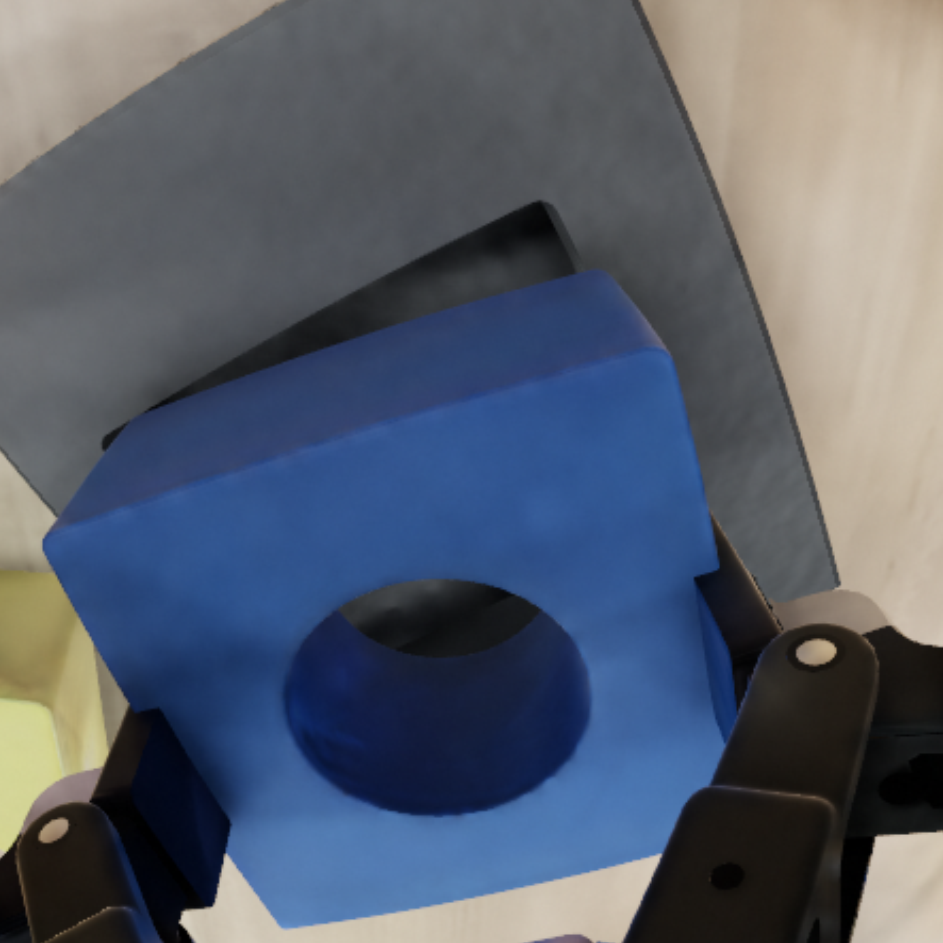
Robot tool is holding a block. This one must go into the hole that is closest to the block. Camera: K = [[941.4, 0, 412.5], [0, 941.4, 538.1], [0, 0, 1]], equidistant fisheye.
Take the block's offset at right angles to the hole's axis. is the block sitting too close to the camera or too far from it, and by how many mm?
too far from the camera, 1.8 mm

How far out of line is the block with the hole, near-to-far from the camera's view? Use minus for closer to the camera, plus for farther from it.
+1.8 mm

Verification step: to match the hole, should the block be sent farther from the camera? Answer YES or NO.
NO

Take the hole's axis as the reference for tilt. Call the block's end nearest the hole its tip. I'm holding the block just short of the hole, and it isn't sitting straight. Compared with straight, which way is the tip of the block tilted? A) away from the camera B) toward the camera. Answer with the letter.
A

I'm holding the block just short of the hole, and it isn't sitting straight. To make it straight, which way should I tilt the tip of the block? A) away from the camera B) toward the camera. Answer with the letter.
B

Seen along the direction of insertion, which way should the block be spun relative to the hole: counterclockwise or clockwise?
It should be spun counterclockwise.

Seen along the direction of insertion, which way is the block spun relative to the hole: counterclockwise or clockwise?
It's spun clockwise.

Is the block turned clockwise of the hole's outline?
Yes.

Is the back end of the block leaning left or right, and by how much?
Left, 5°

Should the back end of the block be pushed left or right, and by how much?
Right, 5°

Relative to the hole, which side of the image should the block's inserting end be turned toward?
Left
